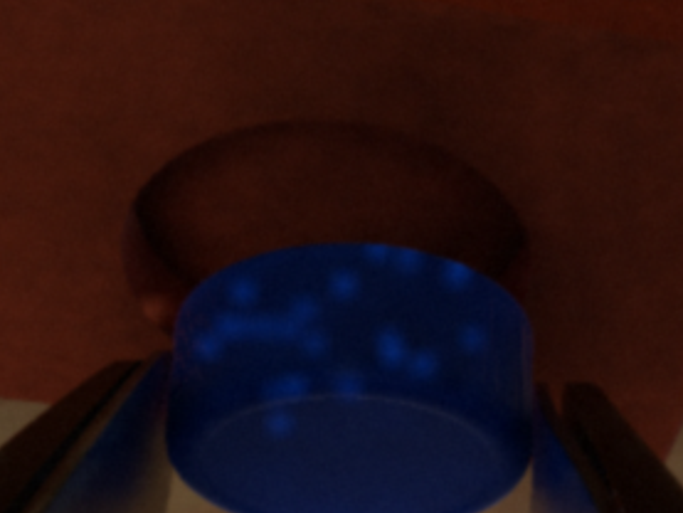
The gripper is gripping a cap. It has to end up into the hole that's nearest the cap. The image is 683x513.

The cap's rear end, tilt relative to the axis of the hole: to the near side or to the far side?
Far side
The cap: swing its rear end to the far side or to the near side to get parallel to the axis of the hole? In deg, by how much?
Near side, 9°
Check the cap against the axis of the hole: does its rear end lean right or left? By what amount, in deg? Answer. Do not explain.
Right, 1°
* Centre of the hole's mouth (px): [327, 267]
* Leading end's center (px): [355, 340]
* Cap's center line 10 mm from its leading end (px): [350, 446]
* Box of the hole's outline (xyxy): [120, 119, 531, 392]
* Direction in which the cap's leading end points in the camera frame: [-0.01, -0.81, 0.58]
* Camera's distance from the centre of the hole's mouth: 15.1 cm
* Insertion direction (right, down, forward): [0.00, -0.72, 0.70]
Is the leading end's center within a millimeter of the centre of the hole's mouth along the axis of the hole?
No
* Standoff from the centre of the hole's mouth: 8.3 mm
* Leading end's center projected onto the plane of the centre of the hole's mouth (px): [360, 268]
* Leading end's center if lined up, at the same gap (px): [321, 340]
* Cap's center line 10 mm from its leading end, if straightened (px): [348, 436]
